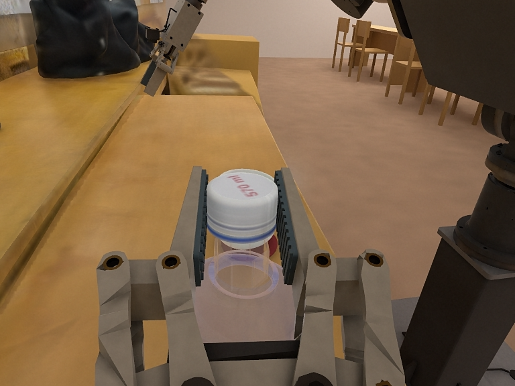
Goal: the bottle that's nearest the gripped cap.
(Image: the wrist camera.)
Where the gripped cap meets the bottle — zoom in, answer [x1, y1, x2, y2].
[170, 150, 300, 280]
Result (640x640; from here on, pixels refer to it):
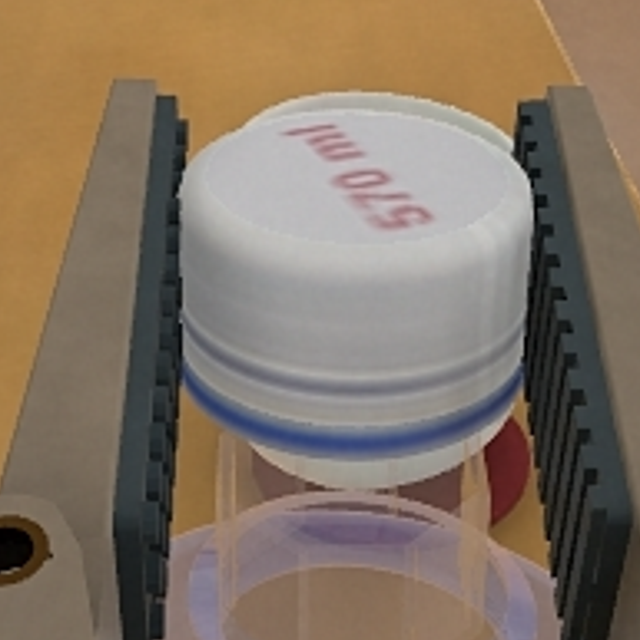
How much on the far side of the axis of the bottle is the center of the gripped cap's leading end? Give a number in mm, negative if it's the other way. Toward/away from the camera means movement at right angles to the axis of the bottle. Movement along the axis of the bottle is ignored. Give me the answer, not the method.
5
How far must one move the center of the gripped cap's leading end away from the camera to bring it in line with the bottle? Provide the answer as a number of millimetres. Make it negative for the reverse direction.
-5
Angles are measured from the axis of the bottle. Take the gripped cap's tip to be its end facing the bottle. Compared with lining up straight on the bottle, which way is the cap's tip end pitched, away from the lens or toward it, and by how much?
Toward the lens, 2.6°
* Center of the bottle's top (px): (350, 465)
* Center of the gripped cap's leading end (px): (352, 363)
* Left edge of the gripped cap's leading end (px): (179, 359)
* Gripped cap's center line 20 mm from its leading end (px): (357, 181)
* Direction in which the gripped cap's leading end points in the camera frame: [-0.04, 0.89, 0.45]
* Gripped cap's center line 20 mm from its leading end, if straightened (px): (354, 186)
